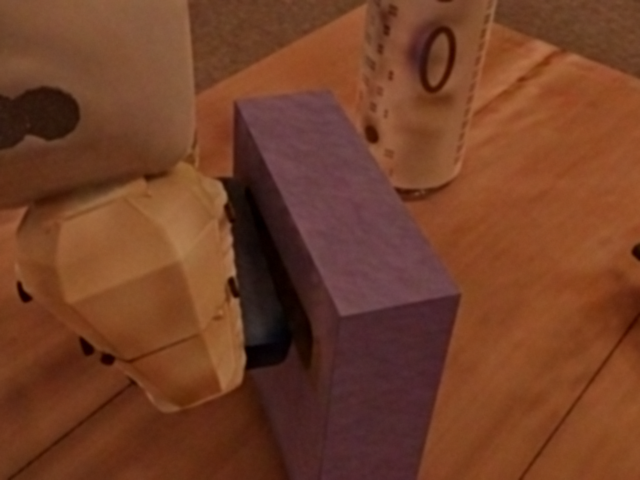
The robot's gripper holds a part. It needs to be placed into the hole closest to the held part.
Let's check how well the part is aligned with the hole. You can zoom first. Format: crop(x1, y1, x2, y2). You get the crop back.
crop(140, 90, 470, 420)
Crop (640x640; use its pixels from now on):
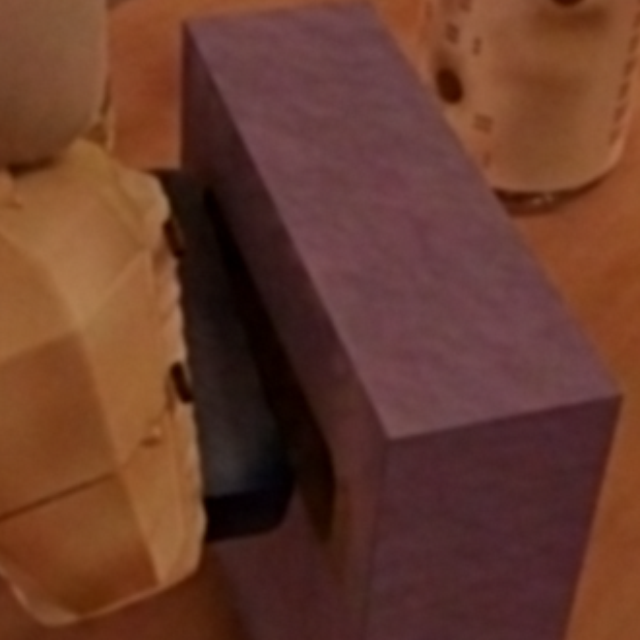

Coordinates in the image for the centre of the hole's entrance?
[262, 353]

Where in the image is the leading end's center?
[239, 338]

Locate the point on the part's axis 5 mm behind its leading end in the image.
[214, 341]

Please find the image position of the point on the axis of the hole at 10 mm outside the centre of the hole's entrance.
[211, 362]

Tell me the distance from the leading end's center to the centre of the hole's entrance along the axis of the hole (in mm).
3.3 mm

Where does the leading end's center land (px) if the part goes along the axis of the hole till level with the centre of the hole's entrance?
[256, 335]

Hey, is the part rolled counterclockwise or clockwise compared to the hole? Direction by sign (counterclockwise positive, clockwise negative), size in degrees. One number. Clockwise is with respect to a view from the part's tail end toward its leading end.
-10.6

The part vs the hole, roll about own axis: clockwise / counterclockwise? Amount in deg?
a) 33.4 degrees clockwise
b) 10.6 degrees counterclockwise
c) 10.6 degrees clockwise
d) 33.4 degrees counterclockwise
c

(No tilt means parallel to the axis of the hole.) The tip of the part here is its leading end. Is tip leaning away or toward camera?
away

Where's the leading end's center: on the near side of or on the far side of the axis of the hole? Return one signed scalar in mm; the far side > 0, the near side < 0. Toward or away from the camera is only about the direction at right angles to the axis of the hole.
2.1

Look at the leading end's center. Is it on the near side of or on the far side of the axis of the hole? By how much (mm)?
far side, 2.1 mm

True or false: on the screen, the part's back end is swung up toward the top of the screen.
True

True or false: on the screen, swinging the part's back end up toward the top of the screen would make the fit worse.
True

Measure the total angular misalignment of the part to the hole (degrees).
4.6 degrees
